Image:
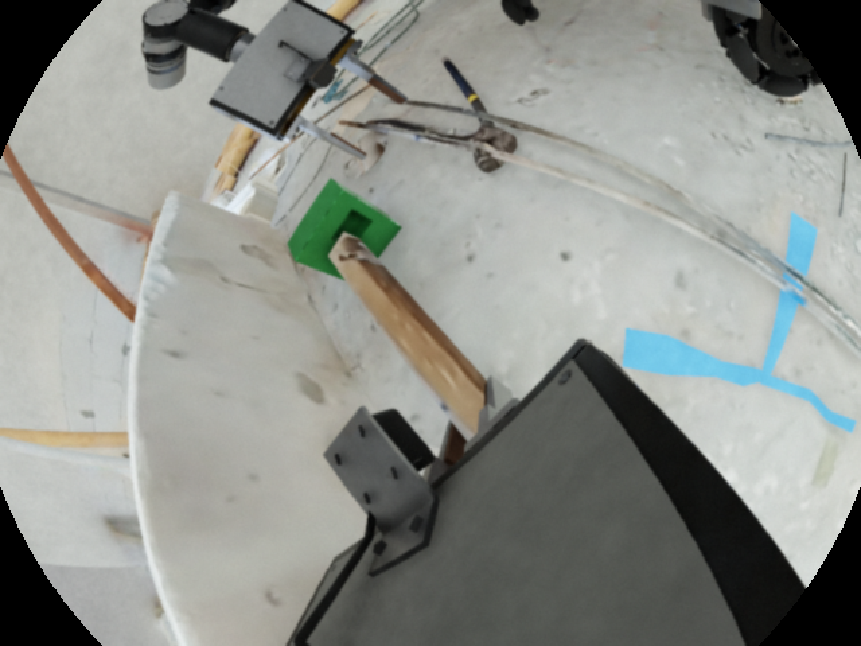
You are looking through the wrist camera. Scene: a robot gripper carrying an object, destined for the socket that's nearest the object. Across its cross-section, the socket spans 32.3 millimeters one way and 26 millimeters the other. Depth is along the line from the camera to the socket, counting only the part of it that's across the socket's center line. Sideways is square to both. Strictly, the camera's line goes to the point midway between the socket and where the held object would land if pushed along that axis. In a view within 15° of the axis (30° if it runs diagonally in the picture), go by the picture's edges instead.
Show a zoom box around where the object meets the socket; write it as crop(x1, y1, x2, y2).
crop(290, 200, 430, 340)
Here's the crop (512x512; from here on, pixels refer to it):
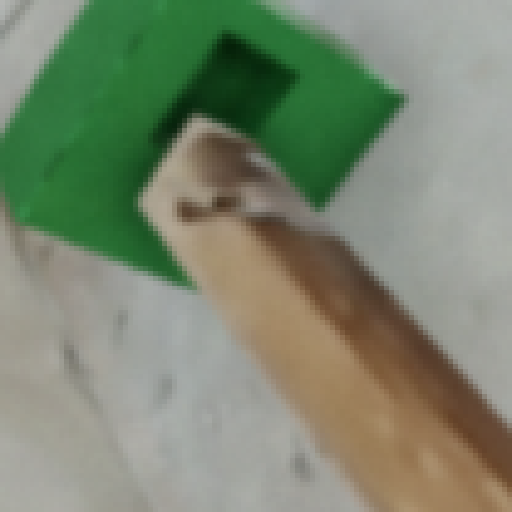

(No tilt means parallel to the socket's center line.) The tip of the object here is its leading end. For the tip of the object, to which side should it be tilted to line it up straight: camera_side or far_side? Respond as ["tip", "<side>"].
["tip", "far_side"]

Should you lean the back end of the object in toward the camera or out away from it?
toward

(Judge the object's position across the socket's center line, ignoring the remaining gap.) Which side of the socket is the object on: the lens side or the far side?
the far side

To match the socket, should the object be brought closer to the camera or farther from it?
Closer
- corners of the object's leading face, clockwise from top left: x=194, y=113, x=253, y=141, x=195, y=223, x=135, y=200
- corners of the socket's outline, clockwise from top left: x=225, y=30, x=301, y=75, x=225, y=177, x=147, y=140
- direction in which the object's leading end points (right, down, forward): [-0.56, -0.67, 0.49]
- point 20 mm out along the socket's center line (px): x=256, y=144
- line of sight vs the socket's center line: 35.6°
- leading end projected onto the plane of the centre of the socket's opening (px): x=190, y=163
